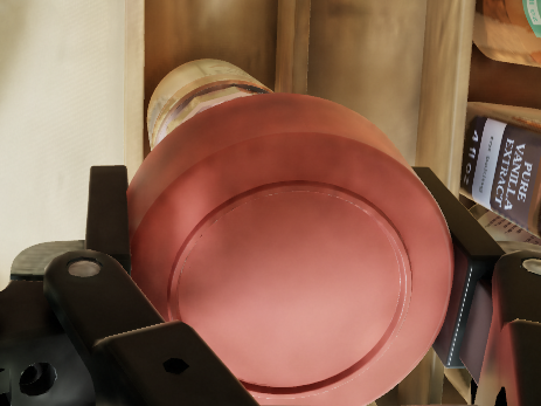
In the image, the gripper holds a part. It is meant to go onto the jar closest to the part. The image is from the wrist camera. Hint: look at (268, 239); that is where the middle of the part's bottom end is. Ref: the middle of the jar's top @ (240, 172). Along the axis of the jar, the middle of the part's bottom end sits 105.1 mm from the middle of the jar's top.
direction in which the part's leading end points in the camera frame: [-0.01, -0.36, 0.93]
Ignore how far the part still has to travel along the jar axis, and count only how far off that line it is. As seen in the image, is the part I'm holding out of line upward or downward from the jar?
upward
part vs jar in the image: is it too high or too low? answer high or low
high
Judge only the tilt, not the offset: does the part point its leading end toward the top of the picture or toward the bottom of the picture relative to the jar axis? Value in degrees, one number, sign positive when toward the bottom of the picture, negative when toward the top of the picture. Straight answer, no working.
-9.9
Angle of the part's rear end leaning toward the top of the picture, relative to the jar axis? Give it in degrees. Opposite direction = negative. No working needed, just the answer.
-9.9
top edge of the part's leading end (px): (279, 92)
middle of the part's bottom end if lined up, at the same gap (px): (317, 285)
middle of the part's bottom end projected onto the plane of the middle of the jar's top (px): (210, 144)
